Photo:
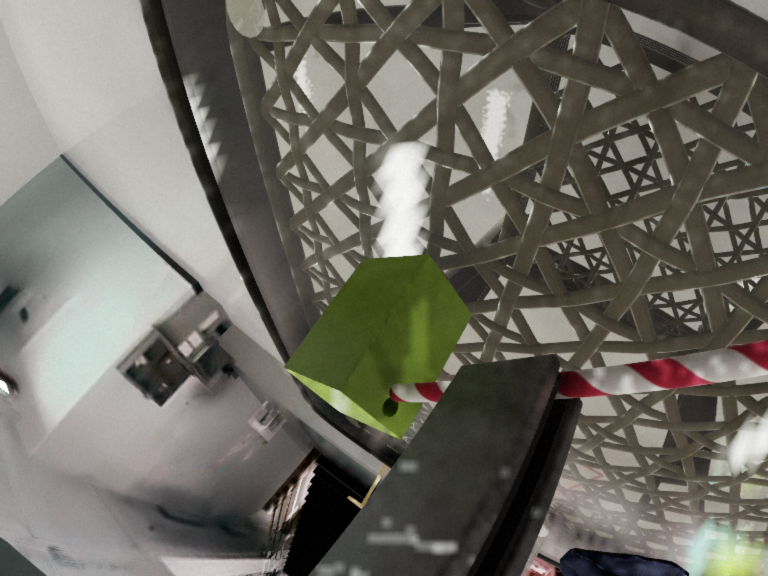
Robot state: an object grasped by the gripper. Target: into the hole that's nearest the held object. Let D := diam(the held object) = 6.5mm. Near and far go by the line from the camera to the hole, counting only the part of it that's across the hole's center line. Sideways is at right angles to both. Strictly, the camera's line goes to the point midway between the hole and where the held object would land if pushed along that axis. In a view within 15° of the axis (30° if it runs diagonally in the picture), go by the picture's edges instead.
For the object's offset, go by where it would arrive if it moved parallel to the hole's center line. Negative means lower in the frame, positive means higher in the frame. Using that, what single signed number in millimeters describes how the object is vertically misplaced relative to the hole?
+6 mm
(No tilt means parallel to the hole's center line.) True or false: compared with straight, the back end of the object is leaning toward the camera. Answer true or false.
true
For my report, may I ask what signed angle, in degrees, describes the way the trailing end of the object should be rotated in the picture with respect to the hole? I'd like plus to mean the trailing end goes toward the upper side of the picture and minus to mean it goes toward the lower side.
-10.9°
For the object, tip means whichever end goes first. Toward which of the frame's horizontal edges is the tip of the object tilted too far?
Toward the bottom edge
